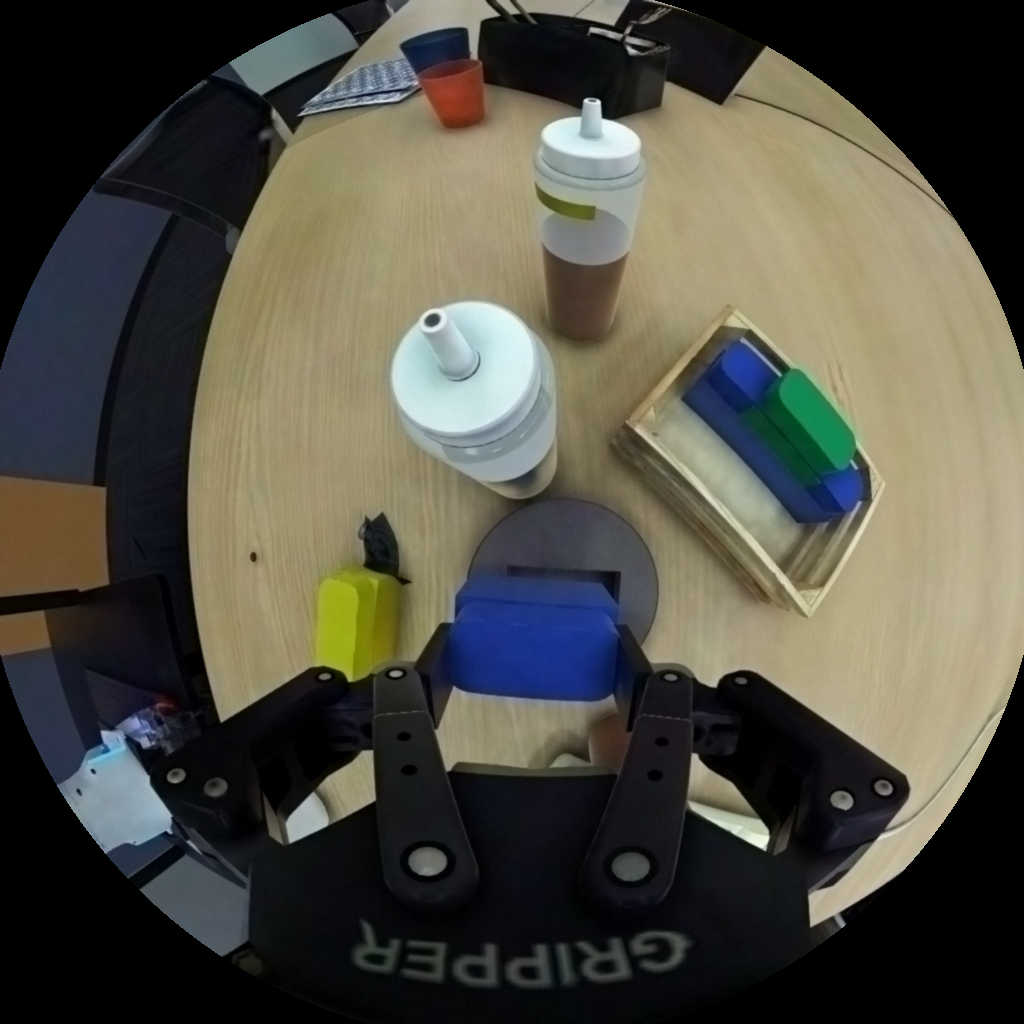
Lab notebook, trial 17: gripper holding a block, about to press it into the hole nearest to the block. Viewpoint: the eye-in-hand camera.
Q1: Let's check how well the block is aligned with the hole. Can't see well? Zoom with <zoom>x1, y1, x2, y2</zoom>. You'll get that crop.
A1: <zoom>350, 480, 640, 770</zoom>
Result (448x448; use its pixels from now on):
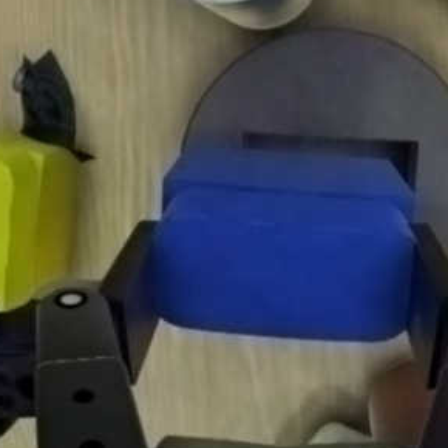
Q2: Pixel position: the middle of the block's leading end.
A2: (284, 200)
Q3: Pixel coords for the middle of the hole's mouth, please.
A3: (328, 180)
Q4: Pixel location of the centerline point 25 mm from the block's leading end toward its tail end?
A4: (285, 229)
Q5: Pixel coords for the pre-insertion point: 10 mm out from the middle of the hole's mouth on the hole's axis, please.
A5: (328, 186)
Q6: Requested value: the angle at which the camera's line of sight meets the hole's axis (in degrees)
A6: 11
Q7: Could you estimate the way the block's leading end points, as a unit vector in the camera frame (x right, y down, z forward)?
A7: [0.06, -0.06, 1.00]
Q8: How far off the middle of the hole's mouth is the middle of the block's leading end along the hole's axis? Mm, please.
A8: Hard to tell when looking along the axis: about 13 to 34 mm. A look from the side would help.
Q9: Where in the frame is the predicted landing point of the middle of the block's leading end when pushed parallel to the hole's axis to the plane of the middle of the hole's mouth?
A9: (289, 181)
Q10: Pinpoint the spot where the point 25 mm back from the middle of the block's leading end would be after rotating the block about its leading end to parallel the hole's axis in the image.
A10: (279, 220)
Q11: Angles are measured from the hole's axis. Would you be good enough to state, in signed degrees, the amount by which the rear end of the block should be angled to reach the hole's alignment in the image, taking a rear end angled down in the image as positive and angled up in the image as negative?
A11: -5°
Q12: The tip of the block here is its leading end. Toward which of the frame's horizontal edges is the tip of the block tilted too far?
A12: Toward the top edge
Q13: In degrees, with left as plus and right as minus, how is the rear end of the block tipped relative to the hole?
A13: -4°
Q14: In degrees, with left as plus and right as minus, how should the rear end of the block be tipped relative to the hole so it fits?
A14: +4°
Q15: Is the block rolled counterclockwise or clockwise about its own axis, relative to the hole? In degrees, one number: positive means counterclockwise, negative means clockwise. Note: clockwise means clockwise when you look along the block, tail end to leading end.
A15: -1
